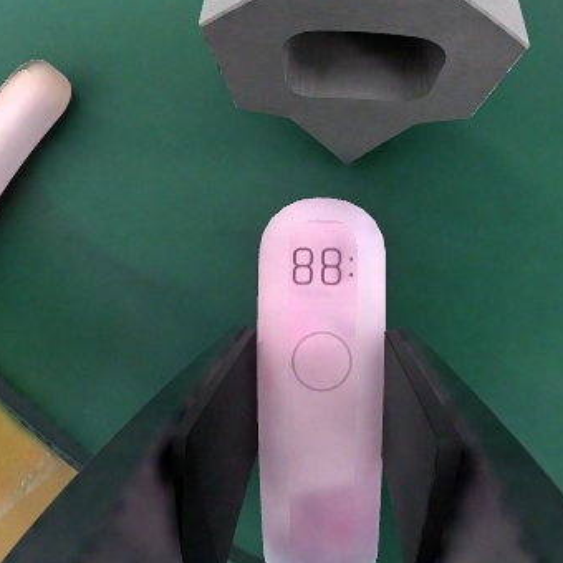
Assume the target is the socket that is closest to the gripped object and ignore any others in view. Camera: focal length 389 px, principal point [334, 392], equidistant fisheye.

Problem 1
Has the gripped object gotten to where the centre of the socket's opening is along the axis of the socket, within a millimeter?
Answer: no

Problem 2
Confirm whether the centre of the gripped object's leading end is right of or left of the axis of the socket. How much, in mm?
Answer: left, 8.5 mm

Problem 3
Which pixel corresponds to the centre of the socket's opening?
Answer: [361, 69]

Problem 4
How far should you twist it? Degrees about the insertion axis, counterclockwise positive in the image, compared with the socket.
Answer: +2

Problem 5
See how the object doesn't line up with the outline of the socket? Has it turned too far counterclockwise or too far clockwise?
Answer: clockwise

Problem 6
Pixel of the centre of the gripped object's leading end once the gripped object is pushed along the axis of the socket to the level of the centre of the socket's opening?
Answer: [324, 123]

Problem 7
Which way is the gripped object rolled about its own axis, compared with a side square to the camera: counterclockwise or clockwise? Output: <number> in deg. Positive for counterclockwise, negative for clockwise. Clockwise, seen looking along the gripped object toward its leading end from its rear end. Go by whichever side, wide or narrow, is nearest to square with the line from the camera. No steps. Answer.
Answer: -1

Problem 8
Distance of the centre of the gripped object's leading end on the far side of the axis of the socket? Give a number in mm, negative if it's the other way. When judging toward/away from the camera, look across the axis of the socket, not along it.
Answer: 27.0

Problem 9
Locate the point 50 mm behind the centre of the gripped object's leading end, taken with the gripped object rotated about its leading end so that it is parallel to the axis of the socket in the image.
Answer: [320, 398]

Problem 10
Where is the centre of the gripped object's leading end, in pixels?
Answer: [322, 207]

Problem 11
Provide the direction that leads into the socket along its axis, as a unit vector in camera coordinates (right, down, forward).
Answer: [0.01, -0.98, -0.20]

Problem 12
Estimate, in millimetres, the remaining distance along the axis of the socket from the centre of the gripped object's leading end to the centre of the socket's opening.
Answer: 25.1 mm

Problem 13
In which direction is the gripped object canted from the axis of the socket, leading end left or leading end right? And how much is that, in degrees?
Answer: 0°

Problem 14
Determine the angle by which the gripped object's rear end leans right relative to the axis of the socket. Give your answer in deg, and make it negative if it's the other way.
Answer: 0

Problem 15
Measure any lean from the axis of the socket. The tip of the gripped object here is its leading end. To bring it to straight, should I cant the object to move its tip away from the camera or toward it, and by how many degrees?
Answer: Tip toward the camera, 6°

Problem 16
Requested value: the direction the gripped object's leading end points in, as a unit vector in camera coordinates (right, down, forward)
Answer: [0.01, -0.99, -0.11]

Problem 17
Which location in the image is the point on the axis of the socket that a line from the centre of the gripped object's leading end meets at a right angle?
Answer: [362, 172]
